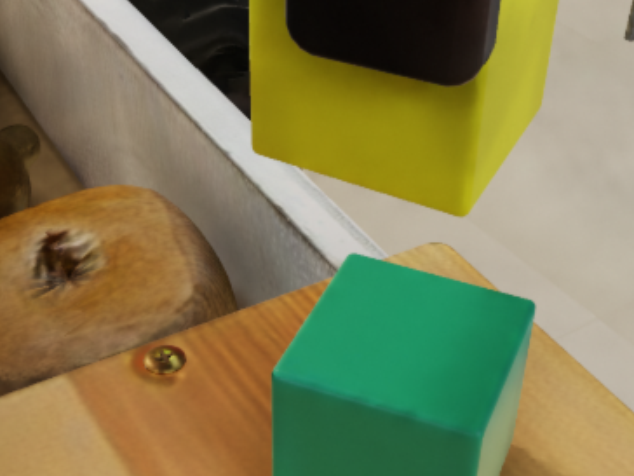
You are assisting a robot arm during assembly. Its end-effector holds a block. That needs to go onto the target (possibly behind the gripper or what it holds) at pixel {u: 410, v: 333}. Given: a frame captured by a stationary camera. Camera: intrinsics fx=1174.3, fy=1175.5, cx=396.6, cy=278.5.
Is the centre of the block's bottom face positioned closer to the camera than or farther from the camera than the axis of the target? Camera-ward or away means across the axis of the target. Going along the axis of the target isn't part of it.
farther
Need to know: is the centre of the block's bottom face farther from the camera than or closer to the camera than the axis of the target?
farther
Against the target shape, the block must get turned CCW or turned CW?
CCW
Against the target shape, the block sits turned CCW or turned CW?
CW
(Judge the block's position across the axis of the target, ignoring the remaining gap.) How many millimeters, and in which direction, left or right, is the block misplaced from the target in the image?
3 mm, left
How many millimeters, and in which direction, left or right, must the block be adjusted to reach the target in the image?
3 mm, right
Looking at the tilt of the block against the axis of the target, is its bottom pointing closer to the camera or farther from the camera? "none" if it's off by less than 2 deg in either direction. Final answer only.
none
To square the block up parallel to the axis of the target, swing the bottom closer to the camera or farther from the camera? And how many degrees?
1 deg closer
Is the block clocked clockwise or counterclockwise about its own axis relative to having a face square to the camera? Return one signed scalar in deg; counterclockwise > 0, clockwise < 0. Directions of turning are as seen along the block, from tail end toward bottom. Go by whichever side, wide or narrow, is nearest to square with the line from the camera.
-21
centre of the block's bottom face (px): (401, 131)
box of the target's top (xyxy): [269, 248, 537, 434]
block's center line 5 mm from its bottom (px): (404, 98)
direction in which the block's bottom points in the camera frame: [-0.06, 0.77, 0.64]
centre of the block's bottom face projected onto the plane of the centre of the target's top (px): (390, 283)
